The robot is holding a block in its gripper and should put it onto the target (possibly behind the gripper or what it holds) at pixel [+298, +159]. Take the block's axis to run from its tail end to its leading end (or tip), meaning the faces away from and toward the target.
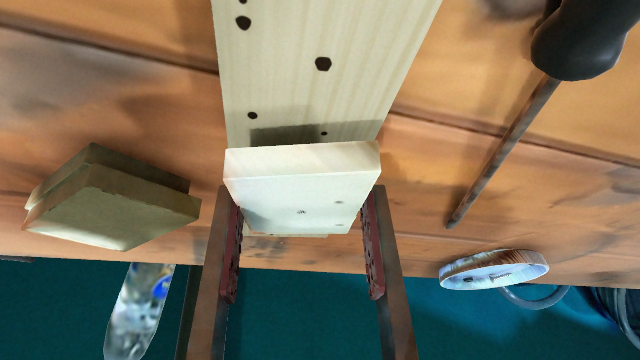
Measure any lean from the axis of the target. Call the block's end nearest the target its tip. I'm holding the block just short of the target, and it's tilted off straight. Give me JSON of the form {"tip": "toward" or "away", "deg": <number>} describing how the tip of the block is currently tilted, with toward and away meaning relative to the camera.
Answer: {"tip": "toward", "deg": 8}

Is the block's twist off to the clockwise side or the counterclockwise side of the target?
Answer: counterclockwise

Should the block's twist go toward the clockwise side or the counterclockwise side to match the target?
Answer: clockwise

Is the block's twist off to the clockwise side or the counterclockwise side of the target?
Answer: counterclockwise

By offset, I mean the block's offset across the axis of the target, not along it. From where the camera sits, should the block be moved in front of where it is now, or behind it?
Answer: in front
